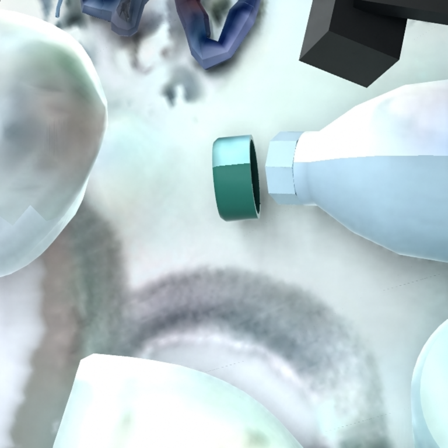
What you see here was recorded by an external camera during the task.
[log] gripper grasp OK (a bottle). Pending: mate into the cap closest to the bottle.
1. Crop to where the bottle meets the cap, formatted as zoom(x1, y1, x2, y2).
zoom(178, 50, 448, 320)
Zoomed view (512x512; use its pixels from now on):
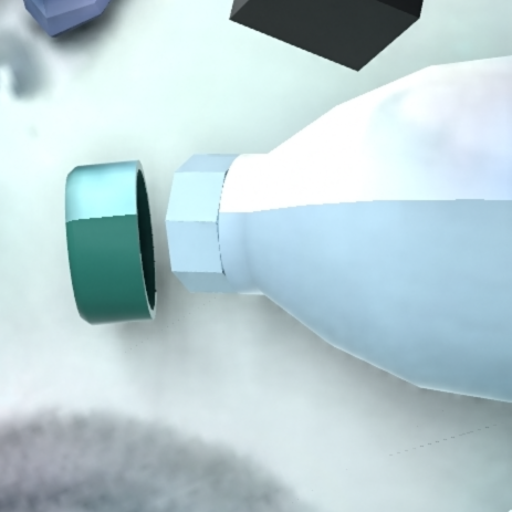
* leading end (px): (191, 223)
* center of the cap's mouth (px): (146, 239)
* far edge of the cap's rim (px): (152, 238)
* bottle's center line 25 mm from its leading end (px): (304, 225)
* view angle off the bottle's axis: 67.9°
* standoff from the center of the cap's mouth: 10 mm
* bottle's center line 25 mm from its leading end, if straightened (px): (310, 211)
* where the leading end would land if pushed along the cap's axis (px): (143, 227)
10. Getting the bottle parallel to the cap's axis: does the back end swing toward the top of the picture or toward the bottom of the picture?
up
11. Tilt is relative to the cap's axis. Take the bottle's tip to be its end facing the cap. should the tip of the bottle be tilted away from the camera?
no
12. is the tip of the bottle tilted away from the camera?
yes
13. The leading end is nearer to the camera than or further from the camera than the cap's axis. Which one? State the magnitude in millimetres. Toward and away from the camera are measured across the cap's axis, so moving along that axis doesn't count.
Unclear from this view: probably between 11 mm nearer and 0 mm. A closer look or another angle would help.
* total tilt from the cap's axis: 18.9°
